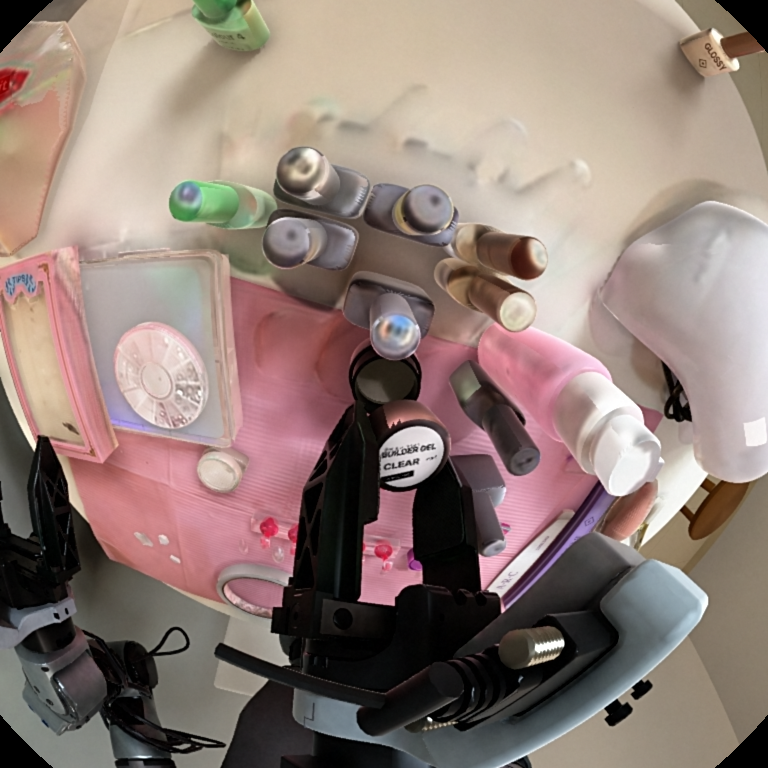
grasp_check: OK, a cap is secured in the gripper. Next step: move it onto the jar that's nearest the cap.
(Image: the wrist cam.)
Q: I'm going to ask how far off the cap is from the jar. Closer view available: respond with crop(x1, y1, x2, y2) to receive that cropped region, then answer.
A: crop(300, 320, 490, 510)
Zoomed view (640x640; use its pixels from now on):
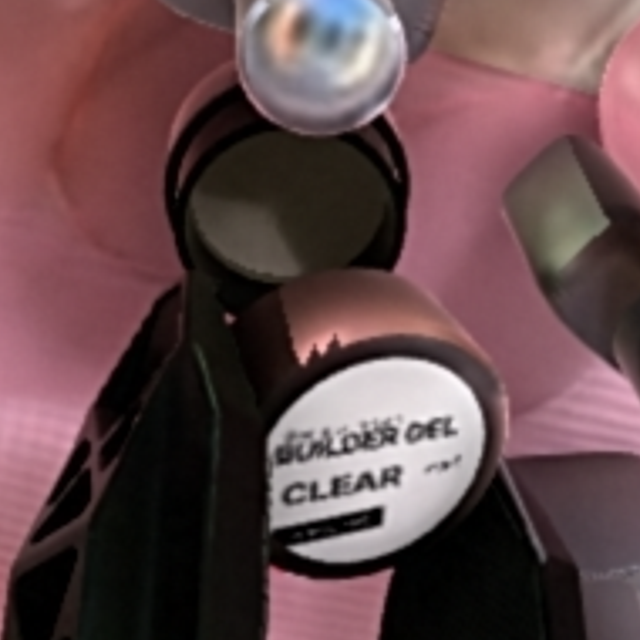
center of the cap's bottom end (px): (329, 397)
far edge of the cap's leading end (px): (340, 507)
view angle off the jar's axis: 26°
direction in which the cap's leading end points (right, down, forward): [-0.30, -0.40, 0.87]
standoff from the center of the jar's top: 22.8 mm
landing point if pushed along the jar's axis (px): (317, 307)
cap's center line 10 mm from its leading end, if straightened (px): (335, 444)
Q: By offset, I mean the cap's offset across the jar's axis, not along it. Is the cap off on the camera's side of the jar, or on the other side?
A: the other side
